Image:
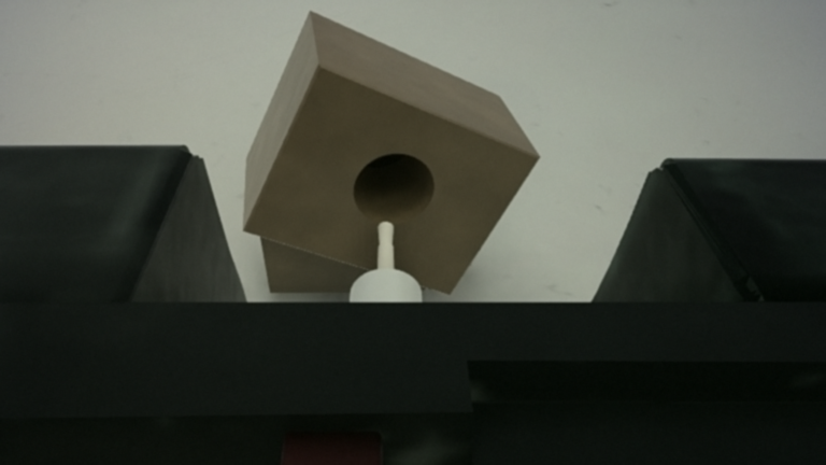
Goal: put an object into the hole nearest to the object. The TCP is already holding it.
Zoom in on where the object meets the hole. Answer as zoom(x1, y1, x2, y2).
zoom(270, 100, 510, 340)
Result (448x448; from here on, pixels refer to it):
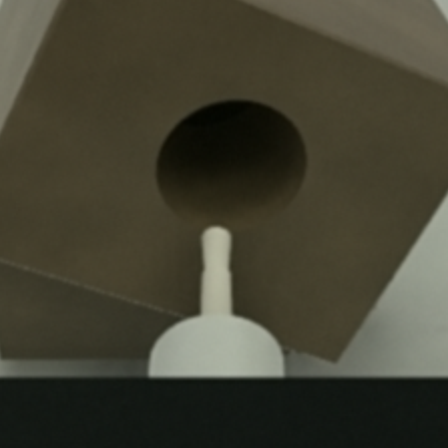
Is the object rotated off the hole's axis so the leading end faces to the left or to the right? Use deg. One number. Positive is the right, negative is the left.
8
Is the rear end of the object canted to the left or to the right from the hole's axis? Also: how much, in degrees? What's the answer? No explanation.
8° left
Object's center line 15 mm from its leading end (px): (216, 309)
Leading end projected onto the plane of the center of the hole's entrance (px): (214, 224)
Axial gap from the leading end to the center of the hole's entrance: 2.2 mm
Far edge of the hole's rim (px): (247, 228)
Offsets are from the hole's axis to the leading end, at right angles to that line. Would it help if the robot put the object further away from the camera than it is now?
No
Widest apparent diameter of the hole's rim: 153 px
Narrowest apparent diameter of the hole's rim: 129 px
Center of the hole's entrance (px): (232, 168)
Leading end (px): (216, 233)
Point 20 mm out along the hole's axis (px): (257, 255)
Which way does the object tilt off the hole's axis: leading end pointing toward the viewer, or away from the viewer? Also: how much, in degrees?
2° toward
